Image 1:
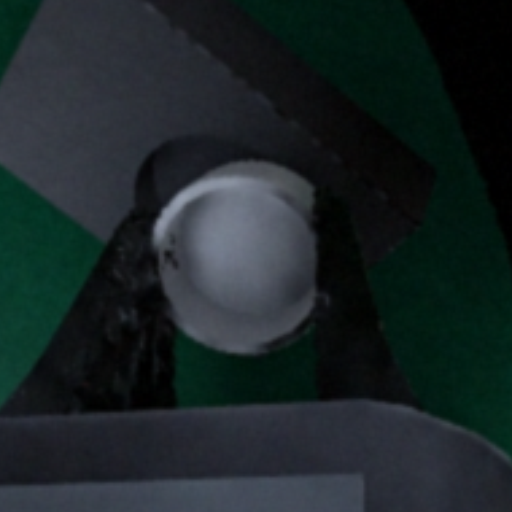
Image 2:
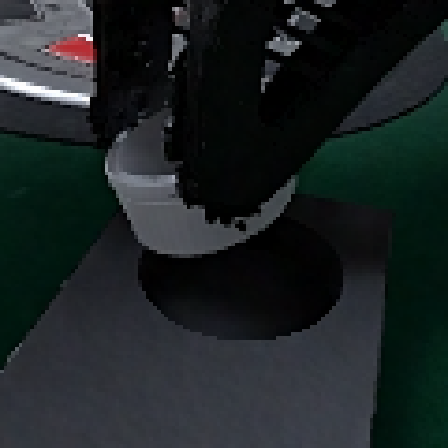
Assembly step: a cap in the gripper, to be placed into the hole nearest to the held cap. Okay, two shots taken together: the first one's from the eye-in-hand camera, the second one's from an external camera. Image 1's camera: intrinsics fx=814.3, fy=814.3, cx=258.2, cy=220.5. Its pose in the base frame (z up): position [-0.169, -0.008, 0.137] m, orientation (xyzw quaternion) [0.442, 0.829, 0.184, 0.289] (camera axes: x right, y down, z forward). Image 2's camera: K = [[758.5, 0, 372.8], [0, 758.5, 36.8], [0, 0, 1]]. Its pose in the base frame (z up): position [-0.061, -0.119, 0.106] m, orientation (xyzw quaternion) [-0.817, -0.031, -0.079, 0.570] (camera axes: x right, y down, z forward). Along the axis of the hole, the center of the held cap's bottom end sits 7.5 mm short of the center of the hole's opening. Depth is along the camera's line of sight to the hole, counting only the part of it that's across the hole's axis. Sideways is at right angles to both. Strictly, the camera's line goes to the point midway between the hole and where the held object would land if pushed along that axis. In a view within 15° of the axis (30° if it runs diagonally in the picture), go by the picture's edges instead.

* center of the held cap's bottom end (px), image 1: [255, 240]
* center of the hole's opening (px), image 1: [219, 217]
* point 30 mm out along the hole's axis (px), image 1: [155, 319]
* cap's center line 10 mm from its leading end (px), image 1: [244, 257]
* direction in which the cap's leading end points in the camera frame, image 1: [0.17, -0.26, 0.95]
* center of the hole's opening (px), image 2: [244, 266]
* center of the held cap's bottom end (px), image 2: [218, 203]
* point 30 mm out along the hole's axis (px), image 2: [263, 116]
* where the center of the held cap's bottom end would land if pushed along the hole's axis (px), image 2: [214, 237]
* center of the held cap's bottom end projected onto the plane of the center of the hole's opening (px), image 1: [267, 217]
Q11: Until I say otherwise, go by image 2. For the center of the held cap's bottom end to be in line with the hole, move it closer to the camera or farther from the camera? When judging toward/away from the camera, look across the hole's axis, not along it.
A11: closer
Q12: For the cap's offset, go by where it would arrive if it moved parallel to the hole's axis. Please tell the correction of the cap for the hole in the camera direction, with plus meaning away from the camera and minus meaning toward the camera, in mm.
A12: -8 mm
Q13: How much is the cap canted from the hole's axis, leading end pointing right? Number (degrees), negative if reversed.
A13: 22.0
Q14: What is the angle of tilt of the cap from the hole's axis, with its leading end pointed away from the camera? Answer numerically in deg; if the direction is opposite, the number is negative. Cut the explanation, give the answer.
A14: 1.4
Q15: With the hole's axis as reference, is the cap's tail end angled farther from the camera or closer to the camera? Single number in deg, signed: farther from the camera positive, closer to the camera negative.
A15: -1.4
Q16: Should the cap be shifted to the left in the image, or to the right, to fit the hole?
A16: It should be shifted to the right.
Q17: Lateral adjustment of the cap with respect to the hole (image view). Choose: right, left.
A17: Right
